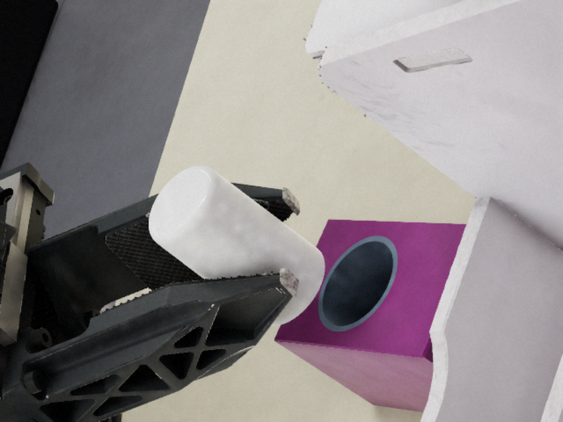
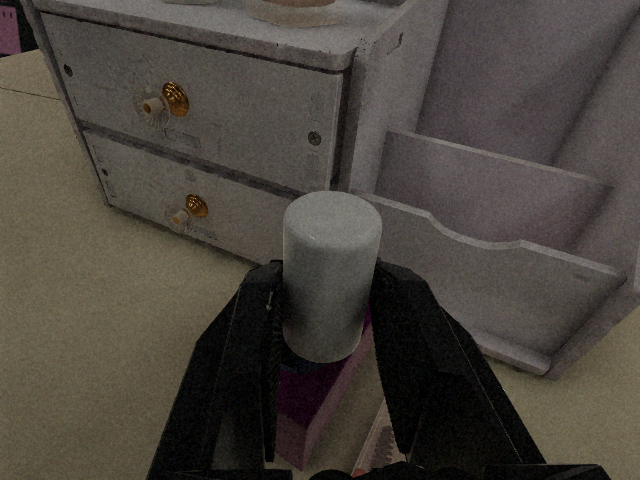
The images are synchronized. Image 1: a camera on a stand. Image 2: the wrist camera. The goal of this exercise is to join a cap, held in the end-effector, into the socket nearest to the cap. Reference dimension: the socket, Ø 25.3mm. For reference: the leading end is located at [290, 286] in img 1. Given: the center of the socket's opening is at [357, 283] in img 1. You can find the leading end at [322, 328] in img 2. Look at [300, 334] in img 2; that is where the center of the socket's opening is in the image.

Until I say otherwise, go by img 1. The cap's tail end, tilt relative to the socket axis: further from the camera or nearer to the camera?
nearer
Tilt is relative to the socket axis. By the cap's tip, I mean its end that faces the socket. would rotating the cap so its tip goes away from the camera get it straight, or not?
no
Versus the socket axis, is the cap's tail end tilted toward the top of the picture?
yes
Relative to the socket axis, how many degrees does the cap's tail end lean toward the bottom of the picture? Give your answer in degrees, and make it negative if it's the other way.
-3
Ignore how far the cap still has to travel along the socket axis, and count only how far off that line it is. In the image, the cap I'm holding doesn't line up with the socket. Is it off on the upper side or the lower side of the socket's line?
lower
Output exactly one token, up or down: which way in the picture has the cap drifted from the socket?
down
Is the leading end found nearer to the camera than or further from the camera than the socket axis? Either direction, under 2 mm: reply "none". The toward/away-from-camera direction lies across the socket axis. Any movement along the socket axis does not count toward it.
none
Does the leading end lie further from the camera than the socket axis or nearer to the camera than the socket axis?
further
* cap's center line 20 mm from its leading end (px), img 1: [238, 247]
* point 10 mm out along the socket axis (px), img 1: [331, 265]
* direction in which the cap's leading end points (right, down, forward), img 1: [0.66, 0.52, 0.55]
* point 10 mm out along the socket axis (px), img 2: [301, 317]
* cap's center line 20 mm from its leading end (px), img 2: [326, 282]
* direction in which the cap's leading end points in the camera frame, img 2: [-0.06, 0.78, 0.62]
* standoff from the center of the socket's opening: 16.4 mm
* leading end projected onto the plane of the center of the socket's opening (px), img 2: [318, 356]
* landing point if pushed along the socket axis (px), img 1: [333, 315]
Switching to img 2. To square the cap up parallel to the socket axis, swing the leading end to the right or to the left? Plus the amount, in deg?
1° left
